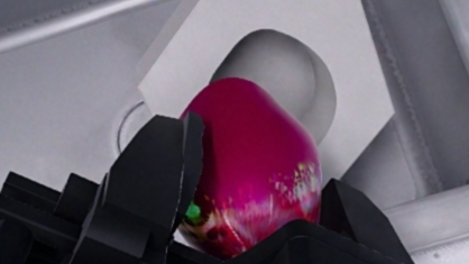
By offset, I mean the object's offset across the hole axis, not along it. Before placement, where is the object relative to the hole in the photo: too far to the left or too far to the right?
It's too far to the left.

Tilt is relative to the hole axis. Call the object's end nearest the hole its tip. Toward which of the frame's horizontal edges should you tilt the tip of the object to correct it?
Toward the bottom edge

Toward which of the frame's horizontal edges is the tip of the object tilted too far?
Toward the top edge

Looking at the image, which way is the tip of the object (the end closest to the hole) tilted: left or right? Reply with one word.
right

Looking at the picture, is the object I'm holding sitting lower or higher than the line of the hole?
lower

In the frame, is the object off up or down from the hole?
down
